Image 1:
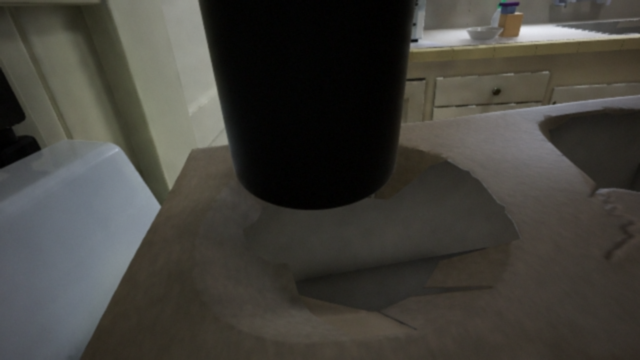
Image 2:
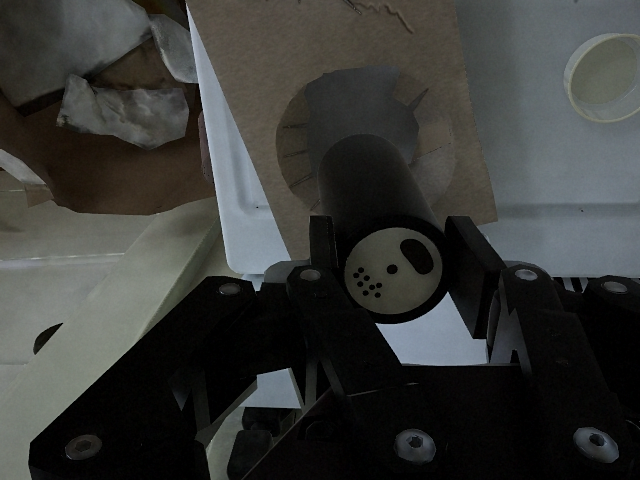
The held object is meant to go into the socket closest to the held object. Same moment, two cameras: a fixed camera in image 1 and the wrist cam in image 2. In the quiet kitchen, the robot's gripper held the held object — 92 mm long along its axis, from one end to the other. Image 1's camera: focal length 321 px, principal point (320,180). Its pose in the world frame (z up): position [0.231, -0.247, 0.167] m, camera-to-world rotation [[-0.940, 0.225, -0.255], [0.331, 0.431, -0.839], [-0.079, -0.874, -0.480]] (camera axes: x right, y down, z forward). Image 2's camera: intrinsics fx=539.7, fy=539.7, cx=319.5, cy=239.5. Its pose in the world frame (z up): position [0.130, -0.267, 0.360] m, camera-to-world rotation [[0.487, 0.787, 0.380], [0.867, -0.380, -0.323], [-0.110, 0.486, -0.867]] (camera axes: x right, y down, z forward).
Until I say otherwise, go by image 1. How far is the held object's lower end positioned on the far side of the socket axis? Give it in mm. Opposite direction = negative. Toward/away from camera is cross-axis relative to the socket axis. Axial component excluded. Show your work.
Image 1: leading end at (315,158), socket at (345,203)
Image 2: leading end at (361,176), socket at (364,151)
Let g be the gap along the axis, d the offset away from image 1's camera, and s the offset to the right in image 1
s ≈ -7.1 mm
In image 1 it looks 11.8 mm out along the axis: 0.84 g + 0.55 d + 0.03 s = 11.8
In image 2 it looks -0.1 mm across the axis (right is positive): -0.97 d - 0.24 s = -0.1
Solving: g = 13.1 mm, d = 1.9 mm
Final answer: 1.9
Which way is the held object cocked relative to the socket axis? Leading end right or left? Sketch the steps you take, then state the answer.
Leading end at (315,158)
30 mm back along its center line: (309,34)
If it were straight, that would be at (302,30)
The difference has a component of 7.1 px right
At about 4.84 px/mm, that's 7.1 / 4.84 = 1.5 mm
Its tail end leans asin(1.5 / 30) = 3° that way, so its leading end points left
Final answer: left
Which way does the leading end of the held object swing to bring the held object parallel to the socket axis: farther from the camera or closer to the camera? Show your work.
If it were straight, the held object would be seen about 65° from end-on
It's seen about 56° from end-on
Its tail end leans 65 - 56 = 9° closer to the camera, so its leading end points farther from the camera
Final answer: closer
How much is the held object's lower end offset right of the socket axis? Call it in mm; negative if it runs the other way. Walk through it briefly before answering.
Leading end at (315,158), socket at (345,203)
Gap along the axis ≈ 13.1 mm
Pushed straight in, it lands at (319,201)
Its miss has a component of 26.0 px left
Scale that way ≈ 3.65 px/mm
Offset = 26.0 / 3.65 = 7.1 mm
Final answer: -7.1
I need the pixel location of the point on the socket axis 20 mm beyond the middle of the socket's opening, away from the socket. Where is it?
(342,134)
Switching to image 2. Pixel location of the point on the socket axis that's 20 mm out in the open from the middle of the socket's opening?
(363,167)
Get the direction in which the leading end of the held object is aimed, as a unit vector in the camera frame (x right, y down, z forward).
[-0.03, -0.42, 0.91]
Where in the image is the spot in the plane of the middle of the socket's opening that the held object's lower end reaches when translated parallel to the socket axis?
(363,166)
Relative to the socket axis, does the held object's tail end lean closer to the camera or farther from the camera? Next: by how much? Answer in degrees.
closer, 5 deg
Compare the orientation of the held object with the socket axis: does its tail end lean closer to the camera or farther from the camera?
closer
